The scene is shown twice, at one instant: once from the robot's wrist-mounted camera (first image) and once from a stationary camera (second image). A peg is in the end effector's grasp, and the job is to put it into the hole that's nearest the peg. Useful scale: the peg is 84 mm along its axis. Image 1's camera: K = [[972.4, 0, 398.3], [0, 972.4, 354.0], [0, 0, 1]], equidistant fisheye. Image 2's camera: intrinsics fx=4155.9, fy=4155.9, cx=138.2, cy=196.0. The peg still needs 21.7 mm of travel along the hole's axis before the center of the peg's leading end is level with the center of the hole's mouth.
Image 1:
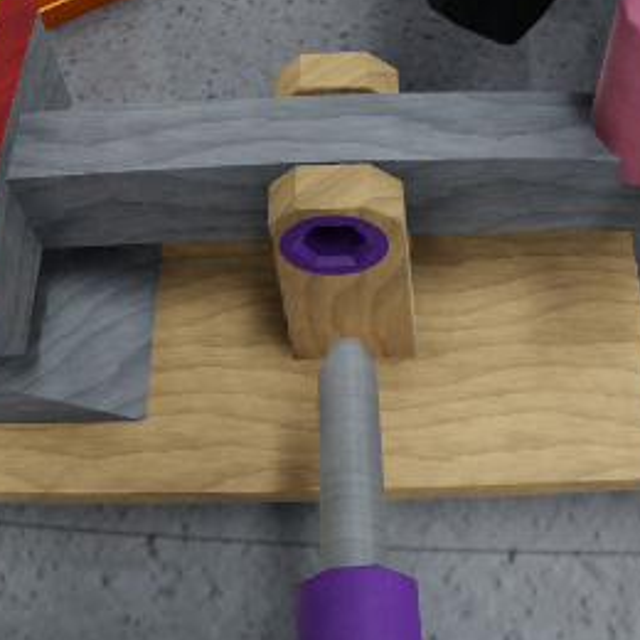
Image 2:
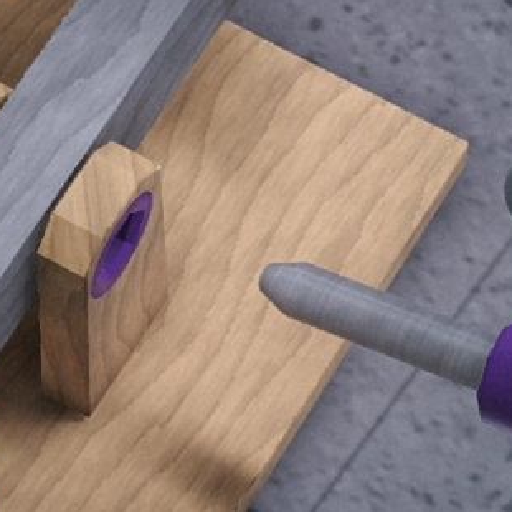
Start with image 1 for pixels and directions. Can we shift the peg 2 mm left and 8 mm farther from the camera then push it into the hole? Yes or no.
No. Swing the peg's rear end 11 deg farther from the camera, pivoting on its leading end. Then make that move, and slide it straight in.
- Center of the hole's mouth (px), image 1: (334,245)
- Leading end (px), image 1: (346,345)
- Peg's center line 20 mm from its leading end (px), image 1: (351,471)
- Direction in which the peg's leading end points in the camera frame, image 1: [-0.06, -0.79, 0.61]
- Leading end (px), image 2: (264,276)
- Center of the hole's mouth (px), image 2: (120,243)
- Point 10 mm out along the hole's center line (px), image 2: (182,276)
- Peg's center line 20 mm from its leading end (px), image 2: (393,326)
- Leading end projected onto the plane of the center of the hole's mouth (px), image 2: (128,205)
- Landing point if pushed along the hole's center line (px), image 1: (346,215)

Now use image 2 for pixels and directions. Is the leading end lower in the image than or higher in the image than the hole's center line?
Higher

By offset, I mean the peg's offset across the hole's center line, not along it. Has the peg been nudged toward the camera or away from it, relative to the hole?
Toward it

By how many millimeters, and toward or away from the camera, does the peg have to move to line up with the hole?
6 mm away from the camera.
